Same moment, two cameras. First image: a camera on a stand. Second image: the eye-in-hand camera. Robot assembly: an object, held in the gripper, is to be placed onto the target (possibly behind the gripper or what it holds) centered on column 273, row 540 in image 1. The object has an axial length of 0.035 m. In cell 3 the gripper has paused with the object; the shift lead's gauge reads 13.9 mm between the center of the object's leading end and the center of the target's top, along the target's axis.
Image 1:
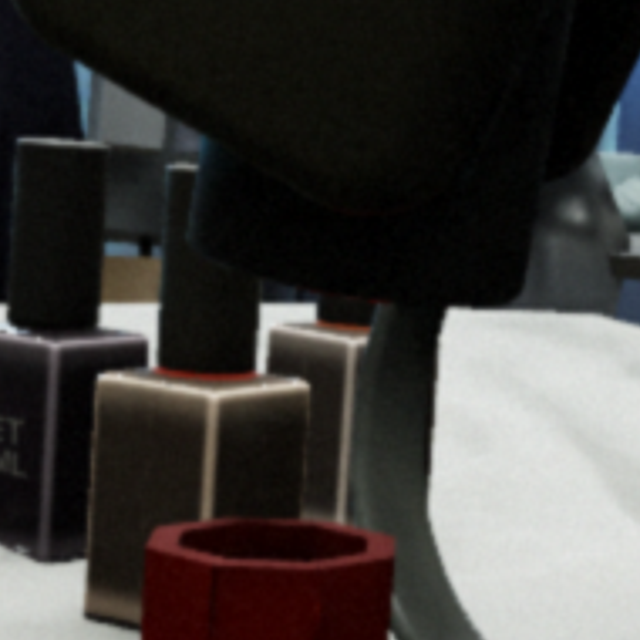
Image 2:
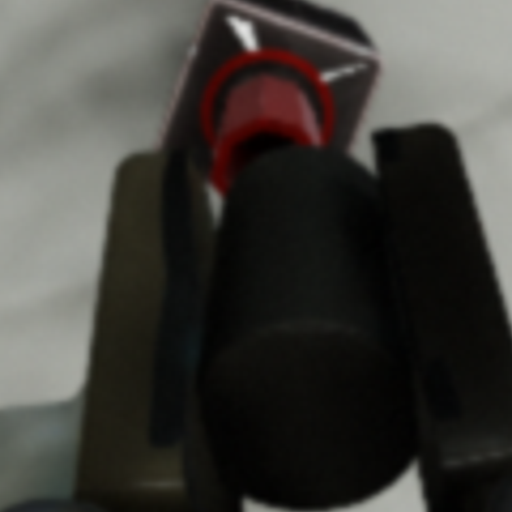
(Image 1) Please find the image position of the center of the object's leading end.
(357, 267)

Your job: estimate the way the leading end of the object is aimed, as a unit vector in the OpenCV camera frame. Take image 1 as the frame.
[-0.20, 0.96, 0.17]

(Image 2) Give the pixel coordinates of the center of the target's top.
(267, 172)

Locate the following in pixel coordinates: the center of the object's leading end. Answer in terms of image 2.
(305, 223)

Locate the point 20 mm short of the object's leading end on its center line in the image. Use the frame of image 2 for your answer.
(307, 323)

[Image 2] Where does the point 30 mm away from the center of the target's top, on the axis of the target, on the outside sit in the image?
(272, 261)

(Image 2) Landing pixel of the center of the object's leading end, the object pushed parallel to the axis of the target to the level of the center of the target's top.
(299, 187)

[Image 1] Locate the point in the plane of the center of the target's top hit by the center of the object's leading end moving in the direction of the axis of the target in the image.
(338, 535)

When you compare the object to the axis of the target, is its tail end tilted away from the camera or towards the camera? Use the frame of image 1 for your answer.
towards

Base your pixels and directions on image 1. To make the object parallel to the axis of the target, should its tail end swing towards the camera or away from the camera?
away

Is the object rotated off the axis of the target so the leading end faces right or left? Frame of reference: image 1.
left

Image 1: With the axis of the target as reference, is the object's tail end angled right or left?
right

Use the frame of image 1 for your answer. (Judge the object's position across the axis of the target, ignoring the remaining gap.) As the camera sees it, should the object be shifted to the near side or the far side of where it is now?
the near side

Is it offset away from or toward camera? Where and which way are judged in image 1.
Away

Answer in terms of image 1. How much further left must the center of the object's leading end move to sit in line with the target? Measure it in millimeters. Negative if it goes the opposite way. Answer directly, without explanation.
3.2

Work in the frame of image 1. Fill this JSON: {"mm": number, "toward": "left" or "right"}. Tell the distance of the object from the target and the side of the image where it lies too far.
{"mm": 3.2, "toward": "right"}
